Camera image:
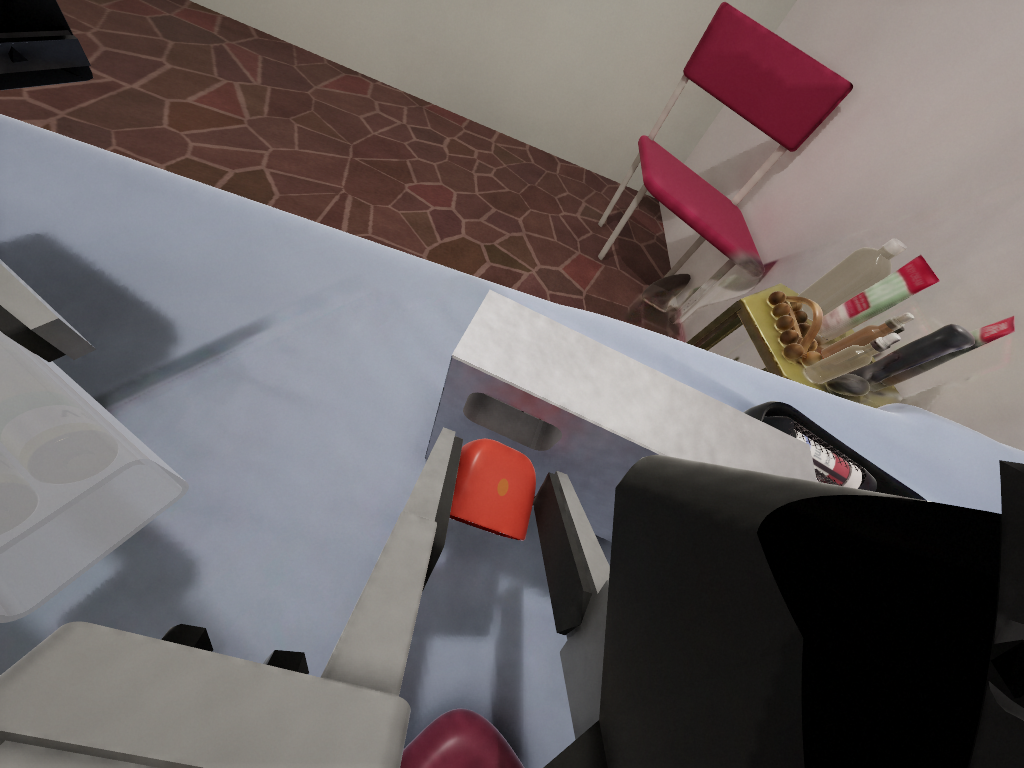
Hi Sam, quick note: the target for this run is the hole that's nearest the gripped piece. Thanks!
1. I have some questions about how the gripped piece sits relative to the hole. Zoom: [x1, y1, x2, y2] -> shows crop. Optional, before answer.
[390, 350, 600, 560]
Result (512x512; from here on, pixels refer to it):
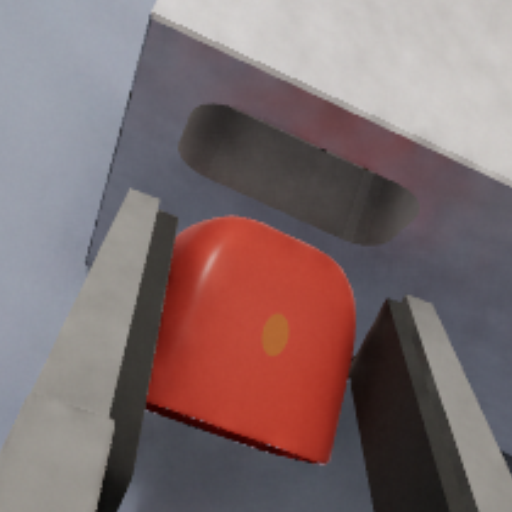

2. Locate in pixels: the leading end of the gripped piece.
[273, 237]

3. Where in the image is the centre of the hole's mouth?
[294, 179]

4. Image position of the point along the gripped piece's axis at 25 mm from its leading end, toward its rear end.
[216, 426]

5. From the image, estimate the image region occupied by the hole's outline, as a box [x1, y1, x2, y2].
[171, 91, 435, 254]

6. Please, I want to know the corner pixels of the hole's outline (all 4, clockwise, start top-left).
[199, 91], [435, 200], [374, 254], [171, 161]

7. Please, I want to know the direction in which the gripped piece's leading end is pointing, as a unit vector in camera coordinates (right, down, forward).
[0.27, -0.85, 0.44]

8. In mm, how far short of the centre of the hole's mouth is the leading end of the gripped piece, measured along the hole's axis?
7.2 mm

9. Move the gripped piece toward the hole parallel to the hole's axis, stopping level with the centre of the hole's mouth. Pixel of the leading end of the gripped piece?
[290, 194]

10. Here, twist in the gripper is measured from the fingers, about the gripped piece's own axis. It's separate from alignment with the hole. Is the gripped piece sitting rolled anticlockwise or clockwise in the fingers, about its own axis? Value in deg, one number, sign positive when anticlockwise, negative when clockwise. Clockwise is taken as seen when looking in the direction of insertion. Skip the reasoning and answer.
-14

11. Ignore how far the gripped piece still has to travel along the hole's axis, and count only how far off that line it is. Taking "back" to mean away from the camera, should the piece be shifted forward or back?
forward

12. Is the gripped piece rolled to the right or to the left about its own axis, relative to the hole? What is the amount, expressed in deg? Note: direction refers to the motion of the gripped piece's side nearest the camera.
Right, 18 degrees

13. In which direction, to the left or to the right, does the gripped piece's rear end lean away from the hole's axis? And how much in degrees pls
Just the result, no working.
Right, 4 degrees

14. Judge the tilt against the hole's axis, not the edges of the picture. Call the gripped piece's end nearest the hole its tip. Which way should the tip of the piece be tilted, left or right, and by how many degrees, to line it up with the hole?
Right, 4 degrees

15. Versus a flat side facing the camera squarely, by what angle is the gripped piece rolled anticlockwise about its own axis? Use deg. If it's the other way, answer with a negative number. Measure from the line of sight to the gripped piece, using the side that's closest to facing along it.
-27

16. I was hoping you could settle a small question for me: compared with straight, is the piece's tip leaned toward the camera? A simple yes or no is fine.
Yes

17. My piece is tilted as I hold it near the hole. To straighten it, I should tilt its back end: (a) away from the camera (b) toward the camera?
b
